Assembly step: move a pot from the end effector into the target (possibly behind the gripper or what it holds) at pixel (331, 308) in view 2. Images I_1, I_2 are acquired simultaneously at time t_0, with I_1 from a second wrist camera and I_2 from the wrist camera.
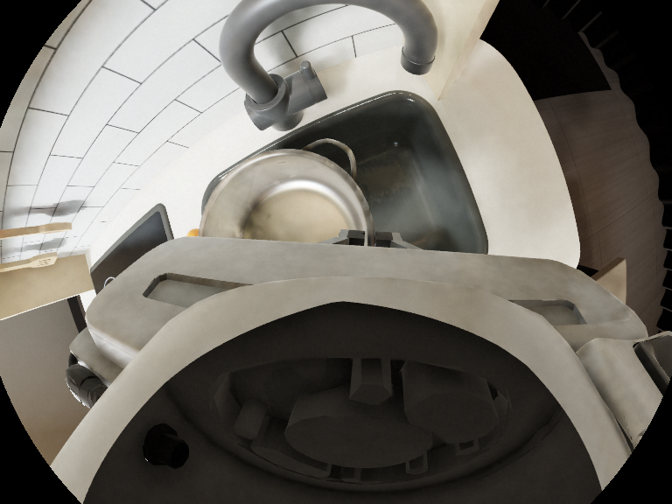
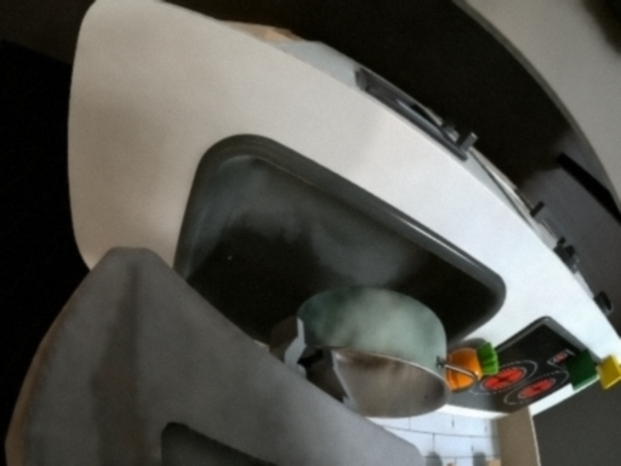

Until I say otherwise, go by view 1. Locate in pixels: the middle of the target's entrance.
[330, 222]
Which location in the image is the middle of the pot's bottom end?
[297, 244]
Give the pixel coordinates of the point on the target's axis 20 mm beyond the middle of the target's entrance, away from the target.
[325, 223]
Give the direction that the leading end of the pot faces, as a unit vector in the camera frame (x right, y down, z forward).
[0.11, 0.01, 0.99]
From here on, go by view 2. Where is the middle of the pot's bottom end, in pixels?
[370, 327]
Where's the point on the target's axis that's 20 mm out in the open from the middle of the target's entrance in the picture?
[329, 331]
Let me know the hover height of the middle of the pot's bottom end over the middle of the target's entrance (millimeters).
8.4 mm
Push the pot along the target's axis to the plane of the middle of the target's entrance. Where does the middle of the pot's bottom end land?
[370, 318]
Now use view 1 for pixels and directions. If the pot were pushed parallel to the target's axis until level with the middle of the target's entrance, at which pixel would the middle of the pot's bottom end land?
[300, 243]
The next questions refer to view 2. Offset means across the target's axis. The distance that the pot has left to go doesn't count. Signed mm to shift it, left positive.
29.4 mm
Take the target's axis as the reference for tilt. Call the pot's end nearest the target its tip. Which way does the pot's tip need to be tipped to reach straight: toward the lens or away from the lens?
Away from the lens, by 2°.
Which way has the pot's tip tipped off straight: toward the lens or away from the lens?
Toward the lens, by 2°.
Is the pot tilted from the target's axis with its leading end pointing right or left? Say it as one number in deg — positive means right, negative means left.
+9
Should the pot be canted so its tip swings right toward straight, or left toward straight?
Left
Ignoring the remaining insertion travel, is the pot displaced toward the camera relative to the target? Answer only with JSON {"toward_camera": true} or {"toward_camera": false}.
{"toward_camera": false}
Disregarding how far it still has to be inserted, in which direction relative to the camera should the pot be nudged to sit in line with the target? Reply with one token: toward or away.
toward
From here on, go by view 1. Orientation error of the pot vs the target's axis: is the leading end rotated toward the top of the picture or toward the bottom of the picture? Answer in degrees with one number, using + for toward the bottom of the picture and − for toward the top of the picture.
+8
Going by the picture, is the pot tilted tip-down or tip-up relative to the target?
tip-down
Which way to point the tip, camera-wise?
Toward the camera.
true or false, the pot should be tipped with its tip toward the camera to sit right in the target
true
